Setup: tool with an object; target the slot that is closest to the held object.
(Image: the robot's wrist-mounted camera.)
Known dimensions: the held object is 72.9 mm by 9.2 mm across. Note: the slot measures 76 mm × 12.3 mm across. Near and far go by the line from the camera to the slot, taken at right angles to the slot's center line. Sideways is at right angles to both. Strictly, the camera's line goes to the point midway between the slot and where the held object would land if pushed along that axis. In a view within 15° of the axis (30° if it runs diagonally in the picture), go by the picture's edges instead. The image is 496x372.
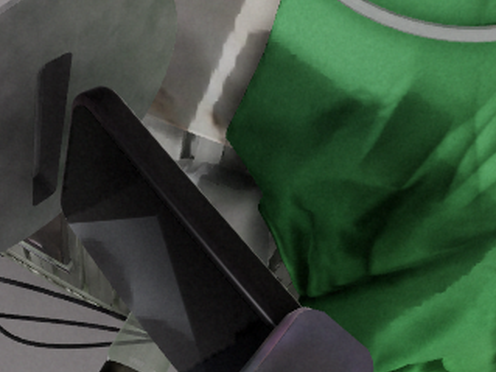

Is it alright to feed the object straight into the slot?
No. Swing the object's tail end 9° toward the top of the picture and 4° away from the viewer, pivoting on its leading end. Shift the object 3.9 mm toward the bottom of the picture and 2.4 mm toward the viewer. Then guide it straight in.
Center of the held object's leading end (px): (74, 152)
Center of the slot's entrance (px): (48, 143)
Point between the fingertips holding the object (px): (273, 347)
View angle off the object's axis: 64°
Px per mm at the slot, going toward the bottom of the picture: 3.0
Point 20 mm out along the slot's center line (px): (89, 184)
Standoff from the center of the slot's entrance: 7.6 mm
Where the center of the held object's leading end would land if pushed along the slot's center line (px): (58, 137)
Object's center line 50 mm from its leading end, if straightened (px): (189, 258)
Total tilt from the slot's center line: 10°
